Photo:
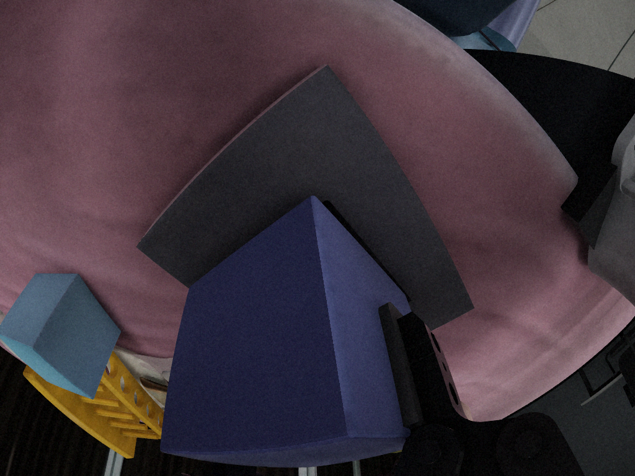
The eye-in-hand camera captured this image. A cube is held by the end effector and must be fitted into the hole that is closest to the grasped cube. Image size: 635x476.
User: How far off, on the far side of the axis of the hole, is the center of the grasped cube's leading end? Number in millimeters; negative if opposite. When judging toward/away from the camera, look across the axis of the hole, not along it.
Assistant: -8

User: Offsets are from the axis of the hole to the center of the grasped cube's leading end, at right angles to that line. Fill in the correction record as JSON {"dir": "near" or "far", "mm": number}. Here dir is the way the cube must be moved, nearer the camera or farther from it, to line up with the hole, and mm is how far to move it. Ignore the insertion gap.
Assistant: {"dir": "far", "mm": 8}

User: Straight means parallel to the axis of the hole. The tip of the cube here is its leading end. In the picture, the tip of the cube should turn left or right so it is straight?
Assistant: right

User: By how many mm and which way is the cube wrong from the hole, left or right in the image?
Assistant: 5 mm left

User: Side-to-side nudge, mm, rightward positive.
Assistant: 5 mm

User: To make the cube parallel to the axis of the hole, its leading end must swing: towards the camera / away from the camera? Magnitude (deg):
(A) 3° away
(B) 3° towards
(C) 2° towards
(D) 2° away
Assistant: A

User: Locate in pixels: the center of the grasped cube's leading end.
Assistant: (302, 293)

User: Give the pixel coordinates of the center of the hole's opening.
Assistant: (314, 294)

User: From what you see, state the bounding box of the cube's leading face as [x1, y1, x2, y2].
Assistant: [188, 192, 405, 346]

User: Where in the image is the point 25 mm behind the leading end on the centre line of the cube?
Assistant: (307, 345)

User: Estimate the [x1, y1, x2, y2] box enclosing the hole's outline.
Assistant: [208, 198, 412, 349]

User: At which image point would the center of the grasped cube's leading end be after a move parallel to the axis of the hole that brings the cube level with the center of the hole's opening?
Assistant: (302, 283)

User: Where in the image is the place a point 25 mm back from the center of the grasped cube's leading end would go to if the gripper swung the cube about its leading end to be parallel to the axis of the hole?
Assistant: (302, 343)
